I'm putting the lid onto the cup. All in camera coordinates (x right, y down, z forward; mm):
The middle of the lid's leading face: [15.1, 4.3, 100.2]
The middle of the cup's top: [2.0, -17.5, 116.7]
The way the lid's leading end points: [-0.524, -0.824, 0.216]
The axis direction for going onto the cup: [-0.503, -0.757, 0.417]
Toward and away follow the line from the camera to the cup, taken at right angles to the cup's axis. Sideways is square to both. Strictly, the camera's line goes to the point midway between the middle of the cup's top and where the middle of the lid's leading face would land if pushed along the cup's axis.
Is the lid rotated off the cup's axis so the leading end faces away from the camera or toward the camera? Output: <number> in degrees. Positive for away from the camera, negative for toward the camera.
-12
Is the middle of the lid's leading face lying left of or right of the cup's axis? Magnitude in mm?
1 mm left
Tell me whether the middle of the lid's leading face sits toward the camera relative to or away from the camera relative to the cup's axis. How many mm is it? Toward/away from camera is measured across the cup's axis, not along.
5 mm toward
